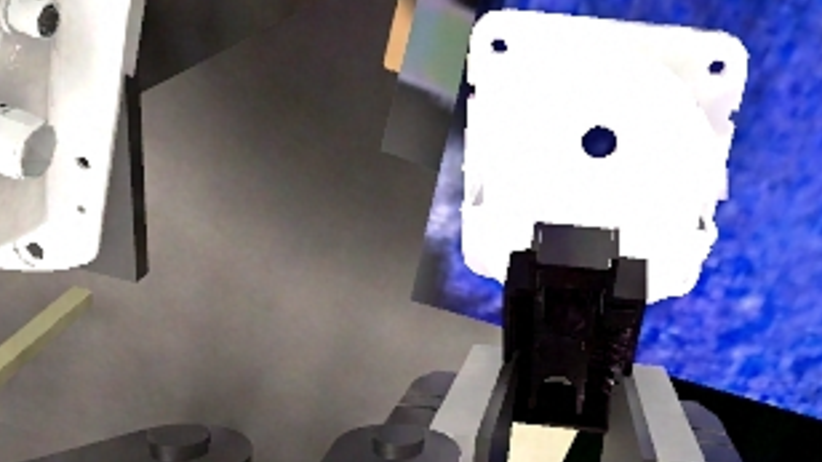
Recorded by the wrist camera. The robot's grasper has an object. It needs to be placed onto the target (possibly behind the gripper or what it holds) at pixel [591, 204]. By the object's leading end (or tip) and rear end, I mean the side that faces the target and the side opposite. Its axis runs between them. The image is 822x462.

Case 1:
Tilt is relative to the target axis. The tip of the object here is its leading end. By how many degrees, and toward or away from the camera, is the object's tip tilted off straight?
15.8 degrees, toward the camera.
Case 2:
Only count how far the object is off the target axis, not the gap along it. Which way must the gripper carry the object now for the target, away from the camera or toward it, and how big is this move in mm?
Toward the camera, 8.6 mm.
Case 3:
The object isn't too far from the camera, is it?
Yes, it is.
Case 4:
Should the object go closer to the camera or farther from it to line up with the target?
Closer
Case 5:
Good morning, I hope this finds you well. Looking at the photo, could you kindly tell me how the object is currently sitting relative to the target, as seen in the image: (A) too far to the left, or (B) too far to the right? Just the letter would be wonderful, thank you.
A
